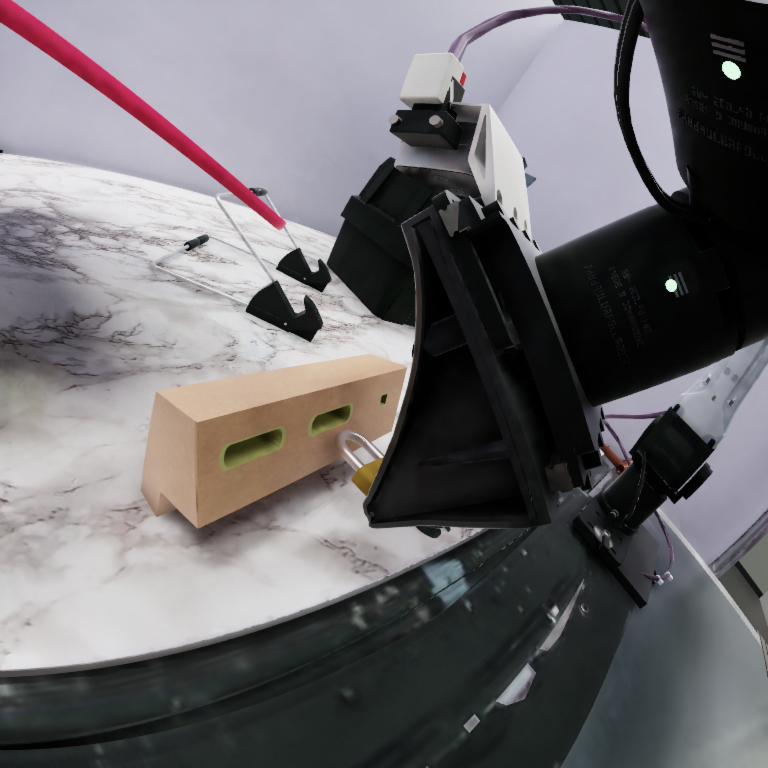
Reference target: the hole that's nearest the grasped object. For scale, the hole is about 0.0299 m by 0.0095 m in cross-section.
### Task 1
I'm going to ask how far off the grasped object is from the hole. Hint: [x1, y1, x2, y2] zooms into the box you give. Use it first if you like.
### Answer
[280, 290, 570, 580]
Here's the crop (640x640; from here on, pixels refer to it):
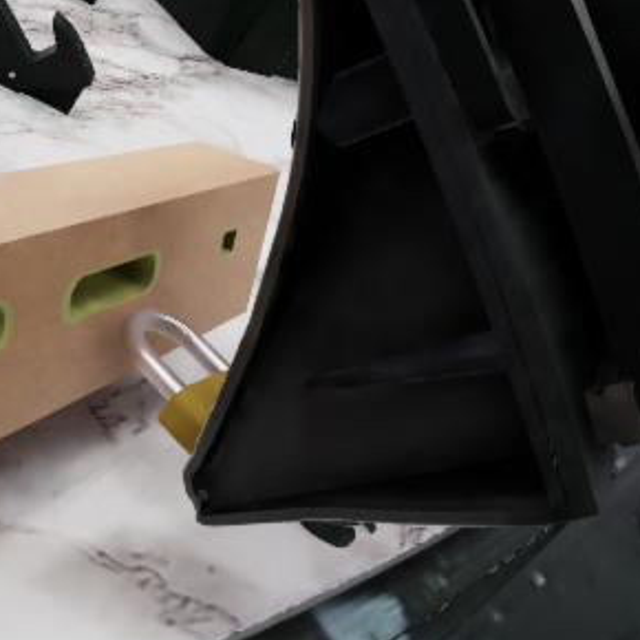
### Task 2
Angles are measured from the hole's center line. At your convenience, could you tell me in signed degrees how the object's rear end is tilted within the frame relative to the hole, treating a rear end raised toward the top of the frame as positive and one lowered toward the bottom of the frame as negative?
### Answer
-19°
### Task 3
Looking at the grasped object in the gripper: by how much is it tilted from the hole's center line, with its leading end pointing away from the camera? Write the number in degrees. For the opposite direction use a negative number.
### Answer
-8
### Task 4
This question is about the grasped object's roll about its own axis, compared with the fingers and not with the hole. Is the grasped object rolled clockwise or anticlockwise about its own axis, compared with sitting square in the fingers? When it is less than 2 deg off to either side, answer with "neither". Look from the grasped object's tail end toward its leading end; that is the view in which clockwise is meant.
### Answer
clockwise
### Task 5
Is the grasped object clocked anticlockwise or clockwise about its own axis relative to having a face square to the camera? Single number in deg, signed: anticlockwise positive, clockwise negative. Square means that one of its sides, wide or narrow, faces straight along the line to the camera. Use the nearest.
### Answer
30
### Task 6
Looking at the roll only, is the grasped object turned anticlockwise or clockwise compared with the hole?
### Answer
clockwise
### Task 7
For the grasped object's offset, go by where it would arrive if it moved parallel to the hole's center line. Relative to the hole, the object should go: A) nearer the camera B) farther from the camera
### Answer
A
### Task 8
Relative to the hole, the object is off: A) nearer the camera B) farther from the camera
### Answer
B
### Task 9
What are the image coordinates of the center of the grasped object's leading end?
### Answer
[133, 312]
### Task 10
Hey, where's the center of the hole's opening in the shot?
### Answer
[115, 284]
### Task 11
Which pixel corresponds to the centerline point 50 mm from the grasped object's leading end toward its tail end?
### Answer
[289, 471]
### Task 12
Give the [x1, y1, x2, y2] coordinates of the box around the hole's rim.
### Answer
[69, 253, 155, 318]
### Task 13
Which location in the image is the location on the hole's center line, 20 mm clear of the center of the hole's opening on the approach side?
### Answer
[191, 321]
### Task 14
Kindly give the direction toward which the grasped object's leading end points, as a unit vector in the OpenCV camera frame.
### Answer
[-0.69, -0.64, 0.34]
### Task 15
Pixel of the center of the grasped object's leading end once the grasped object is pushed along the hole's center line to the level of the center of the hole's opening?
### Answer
[132, 311]
